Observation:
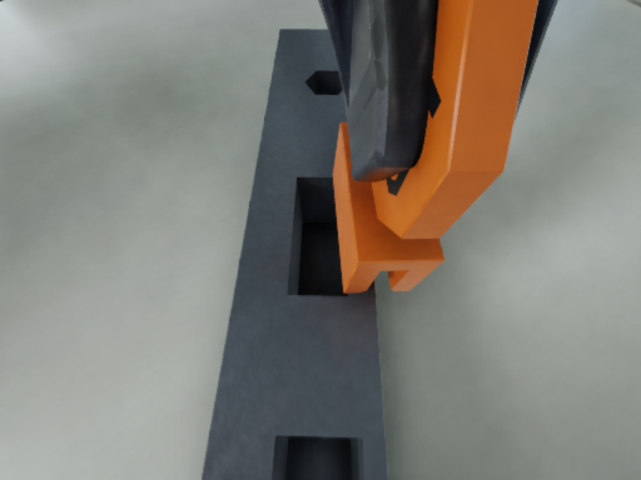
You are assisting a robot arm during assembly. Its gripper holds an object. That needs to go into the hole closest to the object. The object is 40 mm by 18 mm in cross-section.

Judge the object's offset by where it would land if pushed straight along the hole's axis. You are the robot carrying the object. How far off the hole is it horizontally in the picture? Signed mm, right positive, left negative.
+12.8 mm
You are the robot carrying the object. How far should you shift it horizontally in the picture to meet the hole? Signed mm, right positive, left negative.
-12.8 mm
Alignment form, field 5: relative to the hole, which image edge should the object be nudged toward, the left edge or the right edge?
Left edge
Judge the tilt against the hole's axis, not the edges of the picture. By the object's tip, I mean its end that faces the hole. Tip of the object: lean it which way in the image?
Right
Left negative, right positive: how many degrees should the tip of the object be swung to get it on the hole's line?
3°
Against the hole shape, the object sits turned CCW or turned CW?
CCW
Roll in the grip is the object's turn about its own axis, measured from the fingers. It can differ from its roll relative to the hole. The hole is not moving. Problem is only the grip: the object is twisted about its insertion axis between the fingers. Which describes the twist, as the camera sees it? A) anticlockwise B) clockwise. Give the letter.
A
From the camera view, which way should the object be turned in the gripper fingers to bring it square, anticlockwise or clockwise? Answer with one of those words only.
clockwise
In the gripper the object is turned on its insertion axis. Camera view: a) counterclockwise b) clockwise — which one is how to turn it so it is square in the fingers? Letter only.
b
